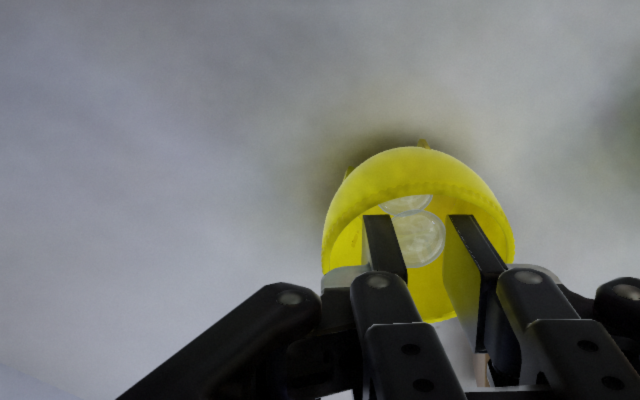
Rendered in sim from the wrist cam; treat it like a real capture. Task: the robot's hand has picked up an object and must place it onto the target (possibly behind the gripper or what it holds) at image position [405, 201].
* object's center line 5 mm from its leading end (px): (414, 245)
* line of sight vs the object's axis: 42 deg
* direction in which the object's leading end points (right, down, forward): [-0.03, -0.61, 0.79]
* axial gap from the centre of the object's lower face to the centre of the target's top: 25.5 mm
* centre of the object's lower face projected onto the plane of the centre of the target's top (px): (401, 180)
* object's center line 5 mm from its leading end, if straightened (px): (414, 245)
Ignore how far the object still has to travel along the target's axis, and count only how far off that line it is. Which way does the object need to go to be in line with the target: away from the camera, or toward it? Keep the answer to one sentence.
It needs to go away from the camera.
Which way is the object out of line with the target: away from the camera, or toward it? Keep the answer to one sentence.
It is out of line toward the camera.
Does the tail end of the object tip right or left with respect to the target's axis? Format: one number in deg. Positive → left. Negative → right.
-2
